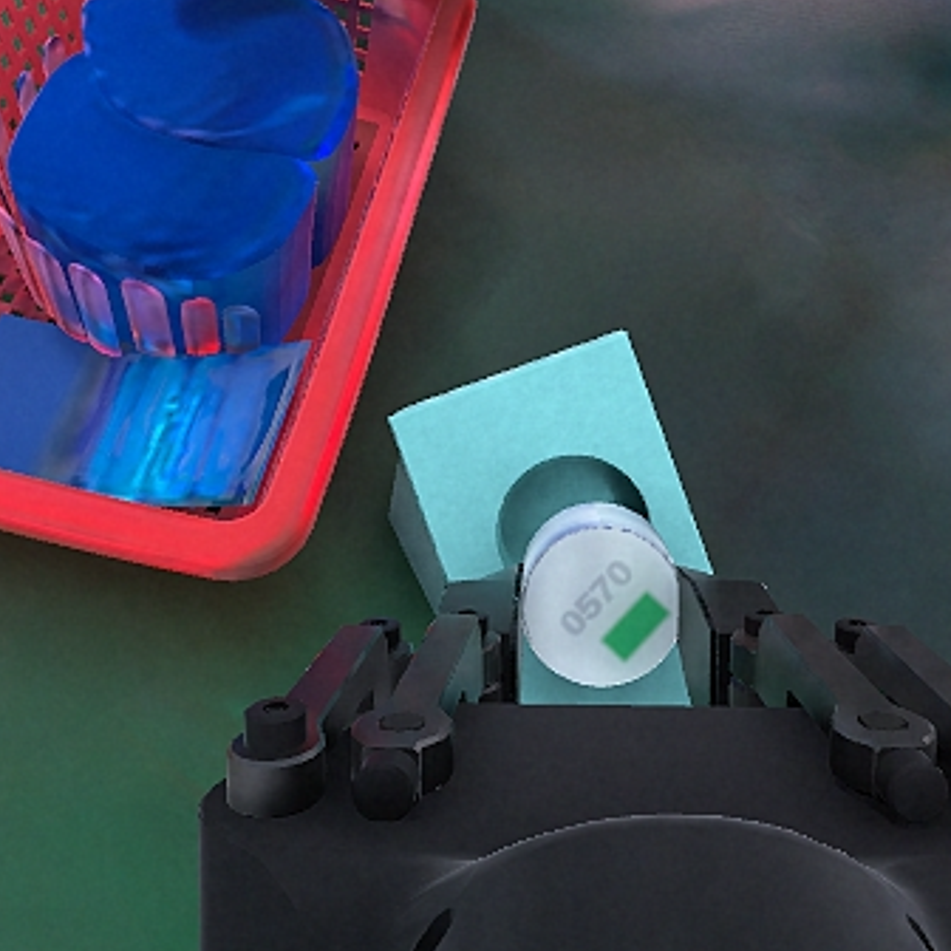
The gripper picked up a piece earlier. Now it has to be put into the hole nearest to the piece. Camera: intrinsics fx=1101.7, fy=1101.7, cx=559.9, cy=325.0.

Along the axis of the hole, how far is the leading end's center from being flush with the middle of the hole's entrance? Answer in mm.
Hard to tell from nearly end-on: probably 0 to 23 mm. A look from the side would help.
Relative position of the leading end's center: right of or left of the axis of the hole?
Right
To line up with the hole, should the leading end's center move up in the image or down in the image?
Up
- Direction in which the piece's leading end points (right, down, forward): [0.00, -0.02, 1.00]
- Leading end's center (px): [596, 577]
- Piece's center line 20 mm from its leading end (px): [600, 603]
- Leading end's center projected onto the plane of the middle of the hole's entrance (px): [596, 565]
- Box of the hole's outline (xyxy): [496, 455, 651, 610]
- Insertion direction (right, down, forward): [0.01, -0.01, 1.00]
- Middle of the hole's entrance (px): [573, 532]
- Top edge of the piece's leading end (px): [597, 501]
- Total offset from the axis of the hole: 8.8 mm
